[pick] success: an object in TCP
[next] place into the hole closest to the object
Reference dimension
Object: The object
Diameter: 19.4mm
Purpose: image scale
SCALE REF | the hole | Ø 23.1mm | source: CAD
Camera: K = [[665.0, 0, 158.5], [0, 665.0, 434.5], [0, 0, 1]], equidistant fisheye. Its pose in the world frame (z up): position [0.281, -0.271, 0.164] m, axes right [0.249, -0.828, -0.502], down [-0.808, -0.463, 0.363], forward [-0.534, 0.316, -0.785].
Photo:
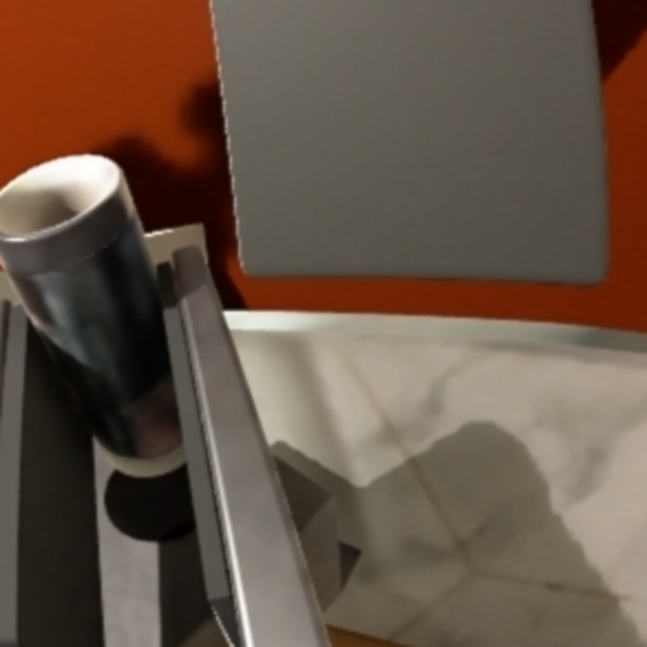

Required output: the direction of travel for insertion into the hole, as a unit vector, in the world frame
[-0.83, -0.26, -0.49]

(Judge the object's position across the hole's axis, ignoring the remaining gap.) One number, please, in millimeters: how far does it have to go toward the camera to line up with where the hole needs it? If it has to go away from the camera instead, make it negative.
+5.1 mm

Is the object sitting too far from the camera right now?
Yes

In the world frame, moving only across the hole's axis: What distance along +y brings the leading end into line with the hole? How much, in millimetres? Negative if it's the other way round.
-2.5

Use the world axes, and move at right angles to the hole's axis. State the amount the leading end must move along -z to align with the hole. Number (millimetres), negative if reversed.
-4.7

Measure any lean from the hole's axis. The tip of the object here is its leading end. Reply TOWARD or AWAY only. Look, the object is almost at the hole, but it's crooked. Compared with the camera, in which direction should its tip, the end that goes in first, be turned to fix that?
TOWARD

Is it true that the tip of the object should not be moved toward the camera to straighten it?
No

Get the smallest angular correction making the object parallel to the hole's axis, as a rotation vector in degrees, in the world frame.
[-1, 1, 1]

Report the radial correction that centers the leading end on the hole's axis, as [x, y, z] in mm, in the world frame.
[-2.0, -2.5, 4.7]
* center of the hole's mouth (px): (162, 488)
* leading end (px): (154, 433)
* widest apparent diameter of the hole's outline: 123 px
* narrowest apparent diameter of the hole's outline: 98 px
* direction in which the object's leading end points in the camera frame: [0.25, 0.59, 0.77]
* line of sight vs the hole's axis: 37 deg
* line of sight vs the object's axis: 40 deg
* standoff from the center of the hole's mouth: 9.3 mm
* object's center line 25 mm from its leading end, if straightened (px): (111, 333)
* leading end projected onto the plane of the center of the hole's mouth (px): (166, 463)
